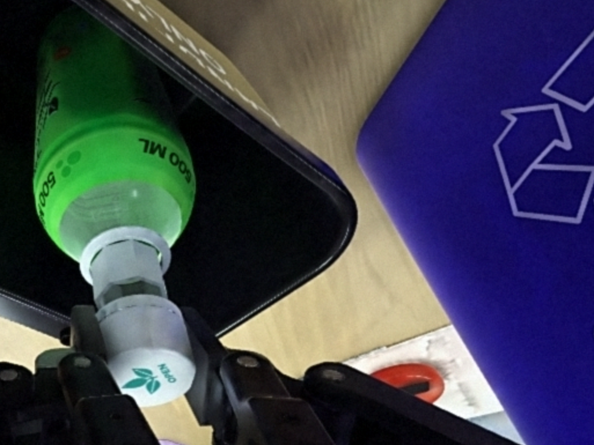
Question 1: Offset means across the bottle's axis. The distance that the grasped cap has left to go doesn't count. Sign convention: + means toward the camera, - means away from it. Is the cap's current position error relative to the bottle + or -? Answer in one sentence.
The error is -.
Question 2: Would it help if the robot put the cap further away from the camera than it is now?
No
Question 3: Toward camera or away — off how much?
2.9 mm away from the camera.
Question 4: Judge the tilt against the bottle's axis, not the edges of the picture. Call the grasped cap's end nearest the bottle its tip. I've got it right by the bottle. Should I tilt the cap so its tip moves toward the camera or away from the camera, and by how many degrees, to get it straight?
Tip toward the camera, 2°
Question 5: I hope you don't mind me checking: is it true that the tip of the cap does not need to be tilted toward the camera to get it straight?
No
